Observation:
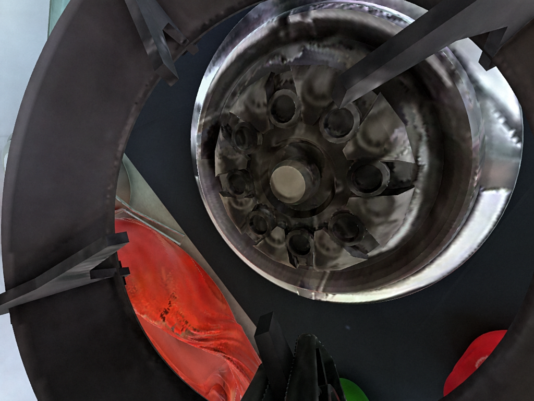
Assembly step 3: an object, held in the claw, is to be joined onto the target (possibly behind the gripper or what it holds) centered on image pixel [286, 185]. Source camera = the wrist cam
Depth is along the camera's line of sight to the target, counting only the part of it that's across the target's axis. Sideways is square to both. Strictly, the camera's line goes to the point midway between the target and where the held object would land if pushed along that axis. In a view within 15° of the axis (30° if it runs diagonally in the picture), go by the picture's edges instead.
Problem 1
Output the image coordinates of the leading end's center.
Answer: (261, 195)
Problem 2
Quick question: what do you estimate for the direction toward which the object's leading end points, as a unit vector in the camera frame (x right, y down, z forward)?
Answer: [0.38, 0.10, 0.92]
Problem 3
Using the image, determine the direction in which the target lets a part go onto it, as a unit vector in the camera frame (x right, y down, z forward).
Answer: [0.48, -0.30, 0.83]
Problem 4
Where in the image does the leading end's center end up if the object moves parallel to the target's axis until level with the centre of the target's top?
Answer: (292, 178)
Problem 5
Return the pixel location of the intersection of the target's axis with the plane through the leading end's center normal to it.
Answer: (255, 203)
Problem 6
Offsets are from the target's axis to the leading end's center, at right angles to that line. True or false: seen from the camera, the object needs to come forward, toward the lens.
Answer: False
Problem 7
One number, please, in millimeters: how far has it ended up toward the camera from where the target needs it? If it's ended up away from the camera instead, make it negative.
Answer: +5.8 mm
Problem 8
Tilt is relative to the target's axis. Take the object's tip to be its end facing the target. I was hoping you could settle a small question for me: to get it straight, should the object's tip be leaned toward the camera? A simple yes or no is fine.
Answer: Yes
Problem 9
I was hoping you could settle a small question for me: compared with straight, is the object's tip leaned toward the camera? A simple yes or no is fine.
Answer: No
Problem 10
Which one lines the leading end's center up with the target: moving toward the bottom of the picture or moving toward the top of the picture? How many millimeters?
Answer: 2.1 mm down
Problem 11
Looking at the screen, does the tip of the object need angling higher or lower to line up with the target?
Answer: Higher
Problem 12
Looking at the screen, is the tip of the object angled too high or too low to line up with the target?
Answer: Too low
